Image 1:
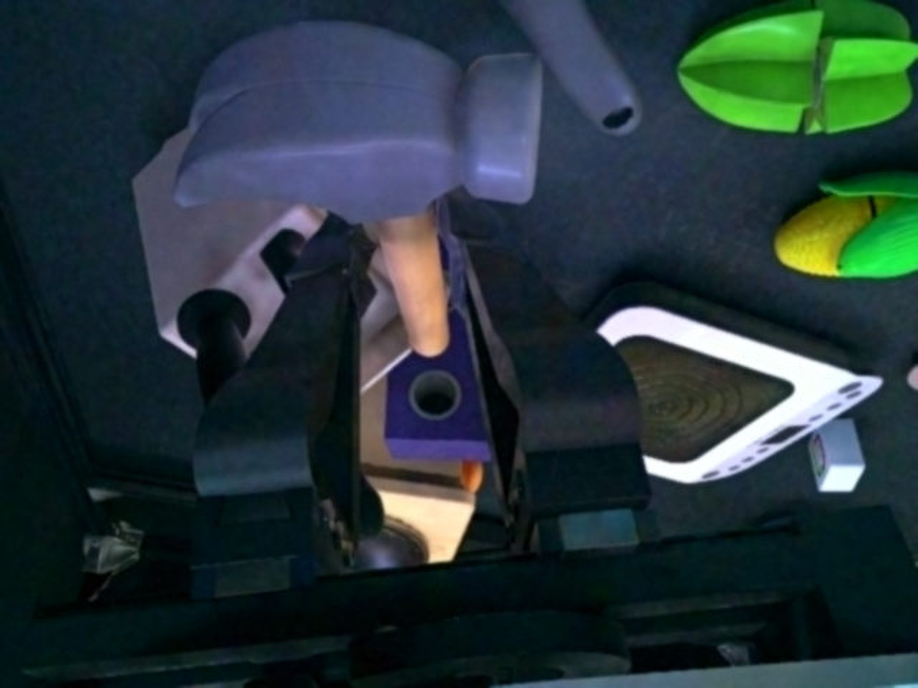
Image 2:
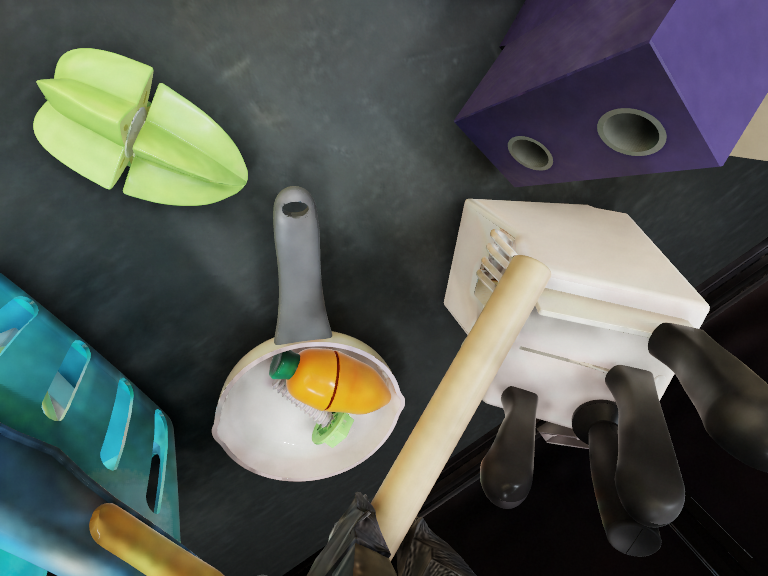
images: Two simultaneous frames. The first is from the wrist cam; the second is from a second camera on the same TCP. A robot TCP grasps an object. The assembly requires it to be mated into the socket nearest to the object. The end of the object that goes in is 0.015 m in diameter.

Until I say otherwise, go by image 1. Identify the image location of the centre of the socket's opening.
(435, 394)
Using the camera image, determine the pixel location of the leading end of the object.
(430, 338)
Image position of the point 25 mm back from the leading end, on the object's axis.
(424, 317)
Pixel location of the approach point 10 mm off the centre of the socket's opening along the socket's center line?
(434, 388)
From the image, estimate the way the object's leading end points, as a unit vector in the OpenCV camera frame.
[0.03, 0.28, 0.96]
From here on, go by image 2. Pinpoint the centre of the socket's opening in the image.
(630, 133)
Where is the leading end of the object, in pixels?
(533, 264)
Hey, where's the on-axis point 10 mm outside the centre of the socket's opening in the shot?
(615, 155)
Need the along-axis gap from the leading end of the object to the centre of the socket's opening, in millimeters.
56.8
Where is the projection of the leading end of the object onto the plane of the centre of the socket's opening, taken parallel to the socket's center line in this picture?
(613, 139)
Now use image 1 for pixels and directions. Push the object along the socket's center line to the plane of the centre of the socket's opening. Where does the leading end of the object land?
(432, 379)
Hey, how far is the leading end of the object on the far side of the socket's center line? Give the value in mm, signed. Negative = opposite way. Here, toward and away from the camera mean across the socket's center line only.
7.0
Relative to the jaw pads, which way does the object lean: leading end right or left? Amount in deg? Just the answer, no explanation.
2.4° right
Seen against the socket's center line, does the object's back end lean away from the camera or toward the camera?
toward
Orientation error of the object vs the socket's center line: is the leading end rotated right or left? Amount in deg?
3.0° right
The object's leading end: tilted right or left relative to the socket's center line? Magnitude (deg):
3.0° right
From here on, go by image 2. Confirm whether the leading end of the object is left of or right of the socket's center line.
left
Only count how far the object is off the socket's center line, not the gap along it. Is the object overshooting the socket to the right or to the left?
left
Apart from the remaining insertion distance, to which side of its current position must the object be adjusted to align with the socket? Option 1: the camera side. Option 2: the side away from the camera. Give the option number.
1
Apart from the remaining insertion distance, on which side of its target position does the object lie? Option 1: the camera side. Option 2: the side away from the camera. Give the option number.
2
